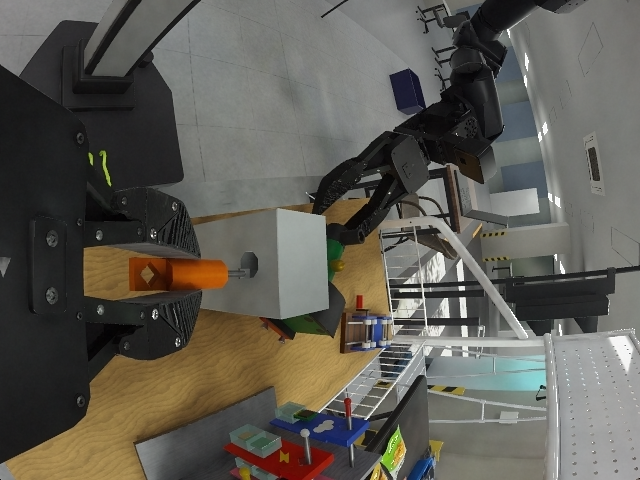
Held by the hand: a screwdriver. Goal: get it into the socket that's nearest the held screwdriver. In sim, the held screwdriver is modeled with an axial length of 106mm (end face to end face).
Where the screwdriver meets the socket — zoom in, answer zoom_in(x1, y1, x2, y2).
zoom_in(150, 210, 270, 330)
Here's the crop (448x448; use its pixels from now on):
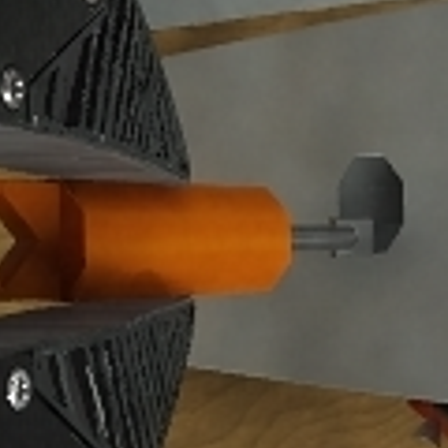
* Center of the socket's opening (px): [369, 203]
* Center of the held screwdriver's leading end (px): [372, 237]
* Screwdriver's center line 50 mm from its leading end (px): [200, 239]
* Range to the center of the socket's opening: 25.6 cm
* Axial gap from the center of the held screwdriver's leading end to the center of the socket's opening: 2 mm
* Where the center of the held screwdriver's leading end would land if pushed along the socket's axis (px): [378, 236]
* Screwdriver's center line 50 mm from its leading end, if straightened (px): [169, 246]
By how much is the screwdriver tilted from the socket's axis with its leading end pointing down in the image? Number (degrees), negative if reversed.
1
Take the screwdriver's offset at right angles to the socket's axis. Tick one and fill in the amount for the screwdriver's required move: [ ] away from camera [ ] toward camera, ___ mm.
Away from camera, 2 mm
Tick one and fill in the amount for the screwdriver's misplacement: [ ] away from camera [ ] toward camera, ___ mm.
Toward camera, 2 mm
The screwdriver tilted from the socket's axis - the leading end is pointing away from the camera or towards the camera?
Away
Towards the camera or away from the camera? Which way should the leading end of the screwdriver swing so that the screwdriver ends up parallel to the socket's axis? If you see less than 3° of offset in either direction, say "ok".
Towards
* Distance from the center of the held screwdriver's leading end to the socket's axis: 7 mm
